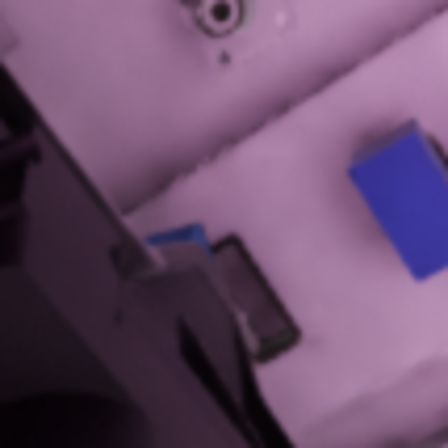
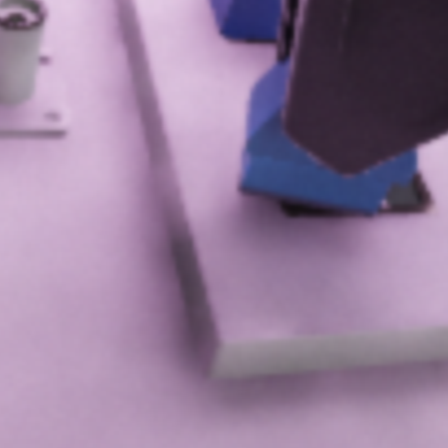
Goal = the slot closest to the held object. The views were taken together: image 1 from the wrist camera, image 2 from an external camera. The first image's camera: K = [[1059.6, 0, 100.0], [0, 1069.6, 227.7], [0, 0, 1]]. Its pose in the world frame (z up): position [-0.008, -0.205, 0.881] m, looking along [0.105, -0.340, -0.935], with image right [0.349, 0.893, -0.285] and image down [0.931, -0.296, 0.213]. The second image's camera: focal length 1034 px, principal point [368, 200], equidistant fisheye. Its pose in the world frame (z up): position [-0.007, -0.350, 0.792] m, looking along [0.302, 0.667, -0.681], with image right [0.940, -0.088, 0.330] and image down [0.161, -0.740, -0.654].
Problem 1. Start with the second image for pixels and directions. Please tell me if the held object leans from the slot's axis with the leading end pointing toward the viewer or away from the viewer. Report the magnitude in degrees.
Away, 1°

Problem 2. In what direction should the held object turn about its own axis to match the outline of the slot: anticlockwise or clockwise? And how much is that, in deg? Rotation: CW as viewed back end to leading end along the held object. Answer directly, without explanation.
Anticlockwise, 15°

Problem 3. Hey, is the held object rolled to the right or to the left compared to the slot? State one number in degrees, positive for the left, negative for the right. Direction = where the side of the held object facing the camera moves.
15

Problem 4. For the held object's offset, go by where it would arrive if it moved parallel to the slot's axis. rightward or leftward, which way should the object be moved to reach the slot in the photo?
rightward

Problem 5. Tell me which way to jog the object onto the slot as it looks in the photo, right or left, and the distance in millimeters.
Right, 5.3 millimeters

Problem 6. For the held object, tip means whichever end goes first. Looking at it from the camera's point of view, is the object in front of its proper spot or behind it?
front
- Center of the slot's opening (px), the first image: [244, 301]
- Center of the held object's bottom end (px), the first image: [200, 274]
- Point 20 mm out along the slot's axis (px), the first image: [224, 334]
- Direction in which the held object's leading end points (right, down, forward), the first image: [0.30, -0.22, 0.93]
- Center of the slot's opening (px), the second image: [351, 184]
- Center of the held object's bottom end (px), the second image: [306, 187]
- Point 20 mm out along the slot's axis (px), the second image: [401, 81]
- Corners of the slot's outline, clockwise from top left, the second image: [275, 161], [406, 161], [425, 205], [291, 208]
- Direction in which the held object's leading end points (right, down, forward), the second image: [-0.33, 0.64, 0.69]
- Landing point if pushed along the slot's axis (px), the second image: [300, 202]
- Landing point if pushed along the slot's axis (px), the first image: [203, 270]

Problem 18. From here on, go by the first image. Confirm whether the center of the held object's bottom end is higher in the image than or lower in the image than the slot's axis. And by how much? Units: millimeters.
Higher, 5.3 mm

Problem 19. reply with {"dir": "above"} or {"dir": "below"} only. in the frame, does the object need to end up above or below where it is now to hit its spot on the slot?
{"dir": "below"}
